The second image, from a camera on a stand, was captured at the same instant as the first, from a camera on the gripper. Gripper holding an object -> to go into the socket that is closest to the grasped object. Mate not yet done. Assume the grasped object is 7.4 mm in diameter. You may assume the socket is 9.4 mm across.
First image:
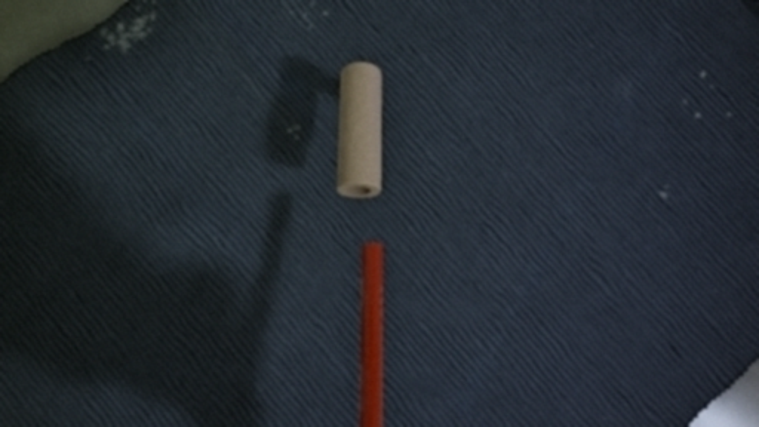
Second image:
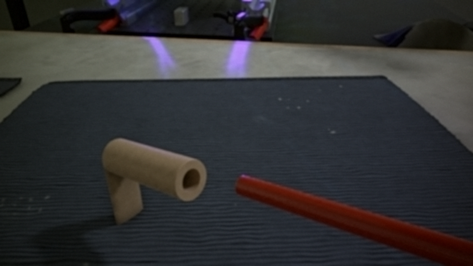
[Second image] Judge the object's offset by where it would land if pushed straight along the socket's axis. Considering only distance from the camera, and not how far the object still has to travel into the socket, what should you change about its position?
Move it closer to the camera

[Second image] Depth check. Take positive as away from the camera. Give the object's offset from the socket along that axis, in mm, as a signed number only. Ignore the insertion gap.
+3.5

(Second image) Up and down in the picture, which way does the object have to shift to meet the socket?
Down

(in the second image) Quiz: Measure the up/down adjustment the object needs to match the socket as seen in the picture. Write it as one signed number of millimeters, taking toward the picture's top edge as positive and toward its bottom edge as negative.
-3.9 mm
